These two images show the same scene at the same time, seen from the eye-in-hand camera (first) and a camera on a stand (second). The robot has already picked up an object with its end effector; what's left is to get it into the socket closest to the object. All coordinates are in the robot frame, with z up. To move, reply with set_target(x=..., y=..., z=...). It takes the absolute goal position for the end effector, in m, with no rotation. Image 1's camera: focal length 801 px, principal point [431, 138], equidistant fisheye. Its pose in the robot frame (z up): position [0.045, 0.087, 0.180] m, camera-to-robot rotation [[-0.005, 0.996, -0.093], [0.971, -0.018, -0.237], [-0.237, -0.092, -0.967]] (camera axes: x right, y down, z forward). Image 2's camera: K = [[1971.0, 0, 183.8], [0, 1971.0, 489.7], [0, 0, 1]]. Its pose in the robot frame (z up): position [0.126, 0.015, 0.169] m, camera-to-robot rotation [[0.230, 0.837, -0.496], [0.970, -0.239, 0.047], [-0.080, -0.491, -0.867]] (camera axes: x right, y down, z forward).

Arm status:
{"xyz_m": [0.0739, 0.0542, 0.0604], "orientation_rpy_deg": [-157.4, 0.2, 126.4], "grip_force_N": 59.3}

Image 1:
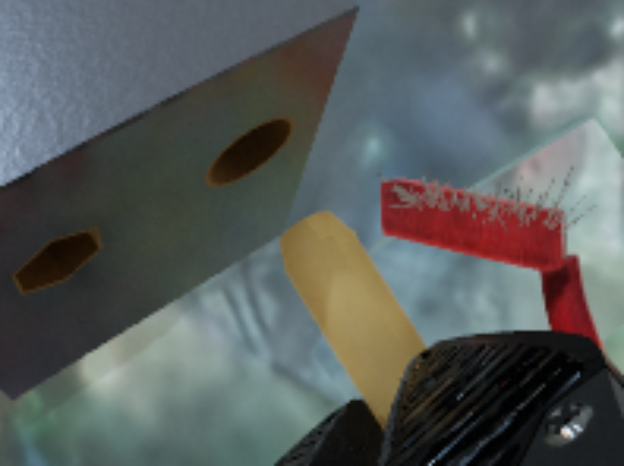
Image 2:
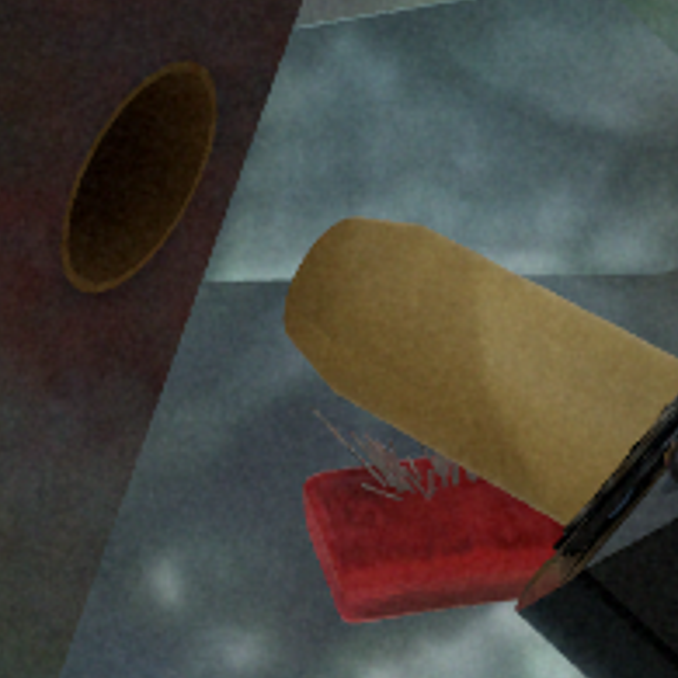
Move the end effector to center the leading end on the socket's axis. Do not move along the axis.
set_target(x=0.0738, y=0.0543, z=0.0601)

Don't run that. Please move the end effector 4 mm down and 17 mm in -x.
set_target(x=0.0569, y=0.0542, z=0.0564)

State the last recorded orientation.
[-157.4, 0.2, 126.4]
